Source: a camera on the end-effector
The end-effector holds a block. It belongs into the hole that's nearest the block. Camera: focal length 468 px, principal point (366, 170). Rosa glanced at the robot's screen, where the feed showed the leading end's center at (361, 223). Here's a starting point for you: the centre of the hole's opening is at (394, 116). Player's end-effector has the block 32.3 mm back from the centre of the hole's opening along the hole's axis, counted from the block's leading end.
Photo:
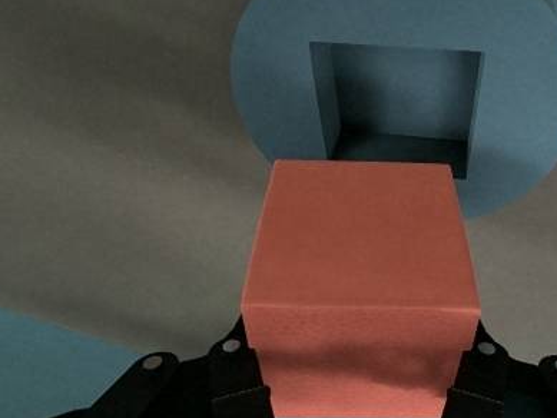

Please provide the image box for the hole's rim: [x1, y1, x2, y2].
[308, 41, 485, 180]
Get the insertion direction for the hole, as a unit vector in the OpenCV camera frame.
[0.19, -0.69, 0.70]
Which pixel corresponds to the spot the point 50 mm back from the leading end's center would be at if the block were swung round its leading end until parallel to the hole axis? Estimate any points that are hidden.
(330, 346)
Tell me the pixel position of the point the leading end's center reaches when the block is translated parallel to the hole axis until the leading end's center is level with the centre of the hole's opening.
(375, 166)
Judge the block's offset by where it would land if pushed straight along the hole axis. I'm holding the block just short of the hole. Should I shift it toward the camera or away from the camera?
I should shift it toward the camera.
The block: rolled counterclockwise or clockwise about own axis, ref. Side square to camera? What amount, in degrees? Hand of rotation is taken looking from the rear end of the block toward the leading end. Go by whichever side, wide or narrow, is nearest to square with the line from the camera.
0 degrees
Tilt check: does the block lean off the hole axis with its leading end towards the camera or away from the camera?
Away
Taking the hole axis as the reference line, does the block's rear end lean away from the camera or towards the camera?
Towards
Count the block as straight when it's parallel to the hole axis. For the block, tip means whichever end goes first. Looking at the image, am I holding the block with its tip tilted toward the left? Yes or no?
Yes
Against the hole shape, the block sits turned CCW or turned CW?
CW
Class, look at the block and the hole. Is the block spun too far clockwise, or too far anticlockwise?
clockwise
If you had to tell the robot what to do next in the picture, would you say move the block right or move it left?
I'd say move it right.
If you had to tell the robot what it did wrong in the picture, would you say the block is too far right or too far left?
I'd say it's too far left.
